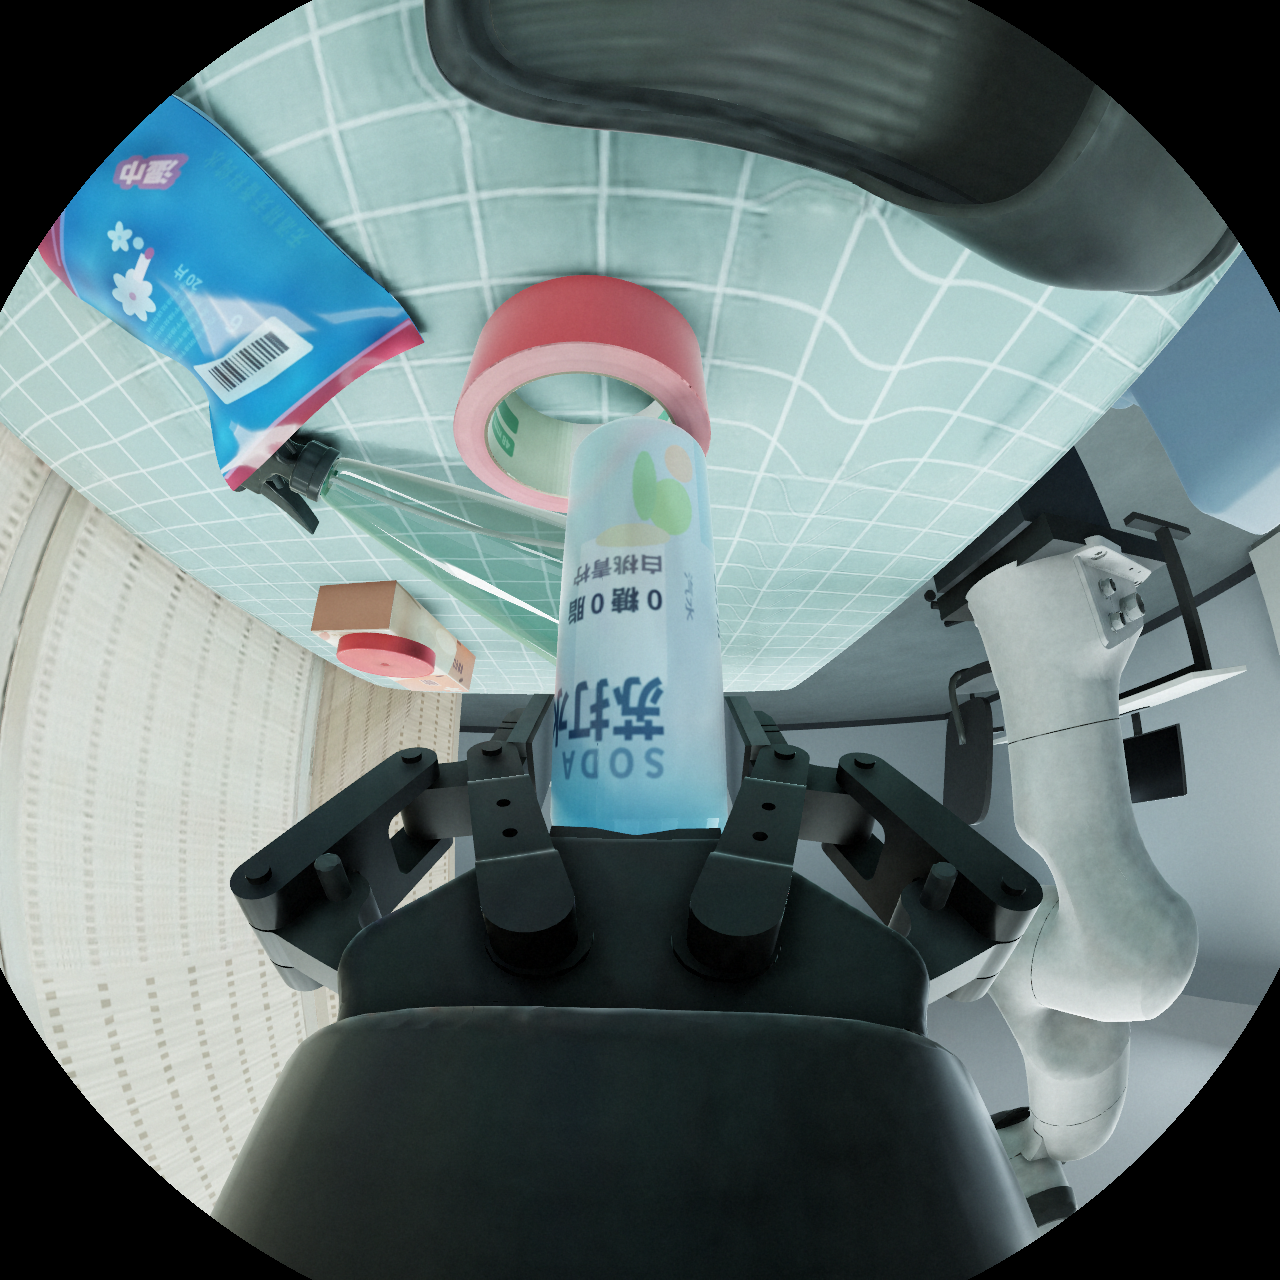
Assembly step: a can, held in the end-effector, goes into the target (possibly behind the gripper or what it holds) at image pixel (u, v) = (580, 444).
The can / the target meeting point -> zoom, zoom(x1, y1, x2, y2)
zoom(350, 240, 1000, 890)
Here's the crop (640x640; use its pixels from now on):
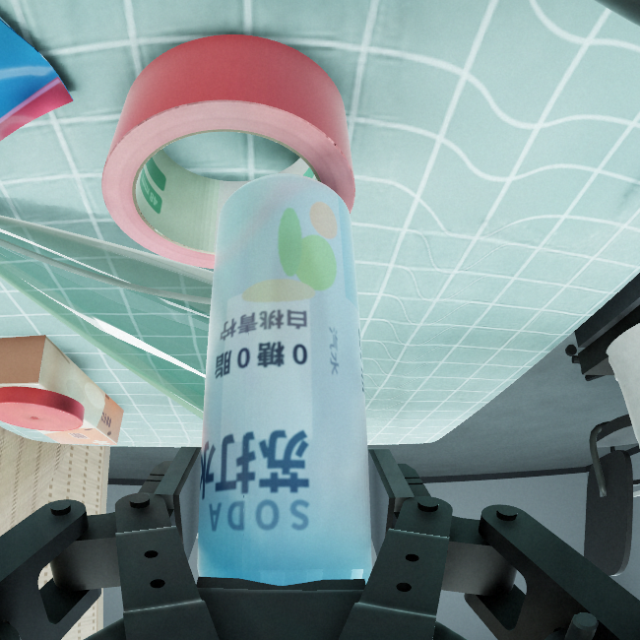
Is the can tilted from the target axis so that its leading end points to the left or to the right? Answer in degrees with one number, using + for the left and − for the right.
-1
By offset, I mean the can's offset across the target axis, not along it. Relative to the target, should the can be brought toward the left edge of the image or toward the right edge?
It should be brought toward the left edge.
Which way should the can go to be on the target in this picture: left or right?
left
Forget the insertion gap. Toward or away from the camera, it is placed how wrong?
Too far away from the camera
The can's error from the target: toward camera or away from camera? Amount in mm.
Away from camera, 2 mm.
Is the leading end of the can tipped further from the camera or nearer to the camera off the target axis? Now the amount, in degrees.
Further, 1°
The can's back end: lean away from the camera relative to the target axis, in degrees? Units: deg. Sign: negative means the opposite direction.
-1
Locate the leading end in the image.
x=284, y=210
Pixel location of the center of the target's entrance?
x=227, y=201
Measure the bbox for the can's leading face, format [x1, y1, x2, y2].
[229, 171, 339, 243]
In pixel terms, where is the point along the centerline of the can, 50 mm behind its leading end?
x=284, y=318
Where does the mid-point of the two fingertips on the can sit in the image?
x=284, y=481
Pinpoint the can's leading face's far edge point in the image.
x=281, y=243
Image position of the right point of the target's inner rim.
x=320, y=204
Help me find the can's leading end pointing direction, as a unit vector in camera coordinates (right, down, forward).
[0.00, -0.94, 0.35]
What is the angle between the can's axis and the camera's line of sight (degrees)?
48°
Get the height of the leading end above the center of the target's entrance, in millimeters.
3 mm
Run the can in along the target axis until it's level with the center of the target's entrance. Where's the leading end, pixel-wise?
x=284, y=205
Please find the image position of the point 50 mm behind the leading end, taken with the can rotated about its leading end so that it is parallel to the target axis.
x=285, y=319
